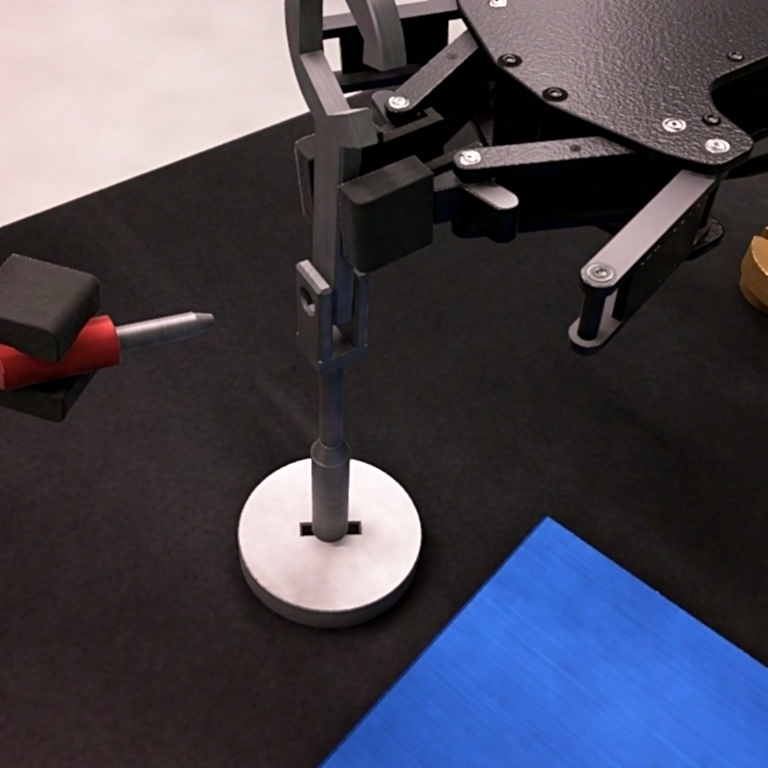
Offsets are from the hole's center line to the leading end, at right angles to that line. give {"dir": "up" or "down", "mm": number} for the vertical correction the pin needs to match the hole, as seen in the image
{"dir": "down", "mm": 2.8}
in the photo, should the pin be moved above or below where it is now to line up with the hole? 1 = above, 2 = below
2
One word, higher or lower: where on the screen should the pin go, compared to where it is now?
lower
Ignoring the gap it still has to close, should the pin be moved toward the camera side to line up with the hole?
No
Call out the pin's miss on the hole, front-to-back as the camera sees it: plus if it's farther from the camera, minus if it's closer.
-2.4 mm
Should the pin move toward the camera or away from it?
away
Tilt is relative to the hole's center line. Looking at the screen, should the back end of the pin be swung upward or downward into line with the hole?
downward
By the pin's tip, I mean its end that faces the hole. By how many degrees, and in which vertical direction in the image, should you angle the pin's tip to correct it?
7° up
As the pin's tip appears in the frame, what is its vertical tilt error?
Tip tilted down
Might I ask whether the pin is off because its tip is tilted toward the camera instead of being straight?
No
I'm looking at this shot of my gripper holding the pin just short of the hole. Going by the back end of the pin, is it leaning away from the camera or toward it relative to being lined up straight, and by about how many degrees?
Toward the camera, 8°
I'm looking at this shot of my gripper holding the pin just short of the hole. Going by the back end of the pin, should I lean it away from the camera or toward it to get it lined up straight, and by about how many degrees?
Away from the camera, 8°
